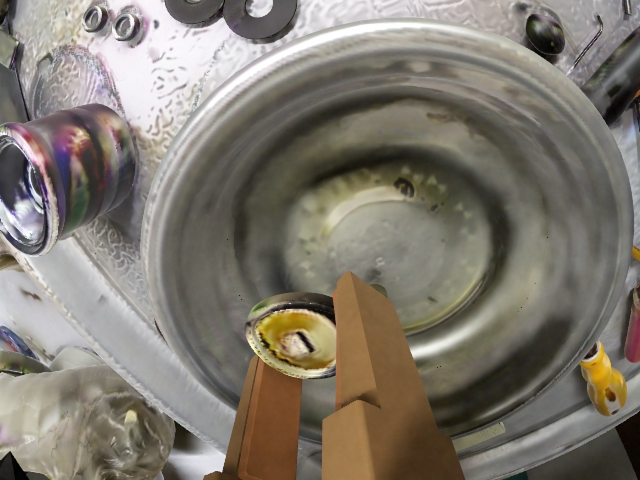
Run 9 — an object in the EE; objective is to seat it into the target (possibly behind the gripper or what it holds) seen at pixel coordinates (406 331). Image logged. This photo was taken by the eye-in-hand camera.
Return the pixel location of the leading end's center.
(303, 333)
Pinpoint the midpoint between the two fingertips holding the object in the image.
(314, 336)
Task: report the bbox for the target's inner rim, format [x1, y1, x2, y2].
[166, 59, 615, 441]
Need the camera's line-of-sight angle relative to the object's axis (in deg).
44 degrees
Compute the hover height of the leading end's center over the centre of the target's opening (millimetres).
4.1 mm
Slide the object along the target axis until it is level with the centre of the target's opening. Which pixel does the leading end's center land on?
(305, 321)
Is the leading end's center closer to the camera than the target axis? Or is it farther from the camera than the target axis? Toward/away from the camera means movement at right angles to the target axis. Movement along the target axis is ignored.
Closer
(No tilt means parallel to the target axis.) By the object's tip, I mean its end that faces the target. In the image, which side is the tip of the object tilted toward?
Left
